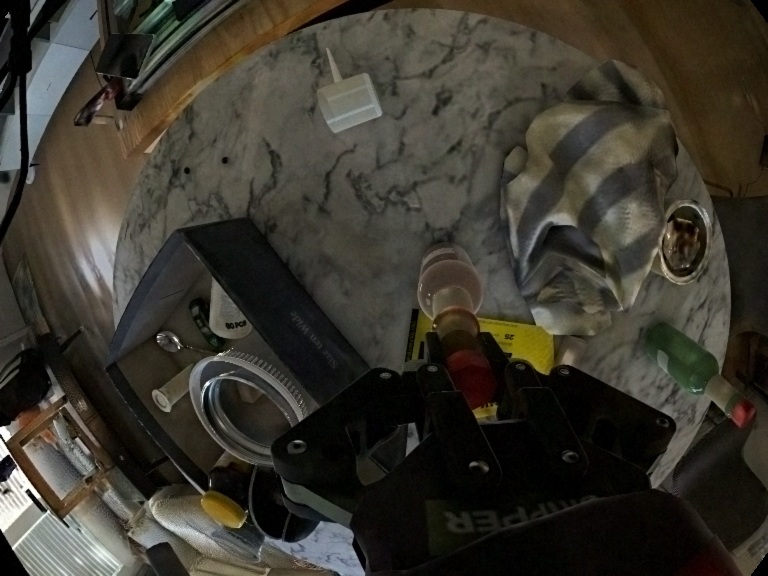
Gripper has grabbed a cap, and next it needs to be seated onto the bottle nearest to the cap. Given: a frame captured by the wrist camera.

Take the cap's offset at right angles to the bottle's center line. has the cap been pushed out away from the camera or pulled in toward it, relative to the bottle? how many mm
pushed out away from the camera, 9.1 mm

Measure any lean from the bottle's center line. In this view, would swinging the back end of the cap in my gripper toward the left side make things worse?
No

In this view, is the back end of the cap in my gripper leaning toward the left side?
No

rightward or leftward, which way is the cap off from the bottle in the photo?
rightward

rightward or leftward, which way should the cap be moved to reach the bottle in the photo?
leftward

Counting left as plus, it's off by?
-1.7 mm
